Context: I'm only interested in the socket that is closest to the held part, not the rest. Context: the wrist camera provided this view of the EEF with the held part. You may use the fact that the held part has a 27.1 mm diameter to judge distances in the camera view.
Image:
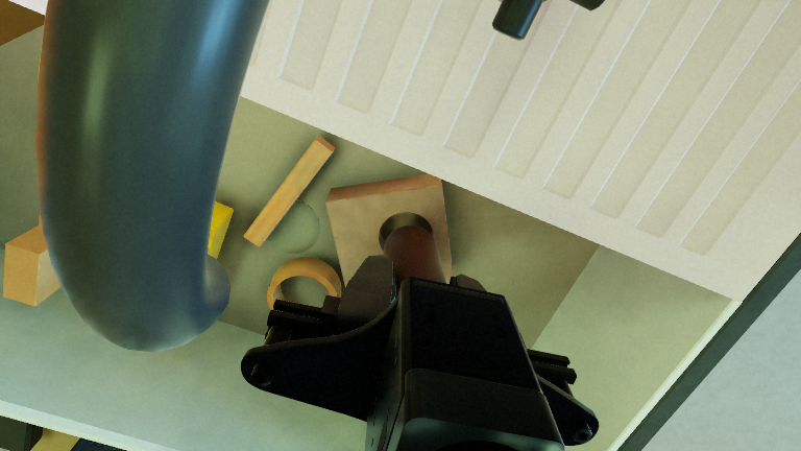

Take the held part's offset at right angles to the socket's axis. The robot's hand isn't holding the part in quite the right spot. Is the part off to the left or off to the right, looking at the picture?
It's off to the right.
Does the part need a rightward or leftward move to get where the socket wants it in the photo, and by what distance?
Leftward, 1.9 mm
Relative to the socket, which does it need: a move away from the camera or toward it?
toward
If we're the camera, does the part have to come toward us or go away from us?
toward us
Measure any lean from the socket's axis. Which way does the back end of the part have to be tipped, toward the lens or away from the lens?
Away from the lens
